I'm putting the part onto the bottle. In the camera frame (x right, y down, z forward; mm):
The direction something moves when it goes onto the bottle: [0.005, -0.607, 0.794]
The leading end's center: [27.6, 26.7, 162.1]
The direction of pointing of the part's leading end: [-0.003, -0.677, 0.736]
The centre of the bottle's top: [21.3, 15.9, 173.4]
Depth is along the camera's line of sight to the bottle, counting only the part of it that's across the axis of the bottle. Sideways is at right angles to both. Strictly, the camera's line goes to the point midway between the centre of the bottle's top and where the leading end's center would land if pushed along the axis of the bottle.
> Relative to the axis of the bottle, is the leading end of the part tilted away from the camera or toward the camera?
toward
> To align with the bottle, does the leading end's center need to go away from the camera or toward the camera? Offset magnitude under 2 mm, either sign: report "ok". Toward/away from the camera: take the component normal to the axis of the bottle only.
toward
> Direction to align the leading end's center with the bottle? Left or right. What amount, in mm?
5.9 mm left
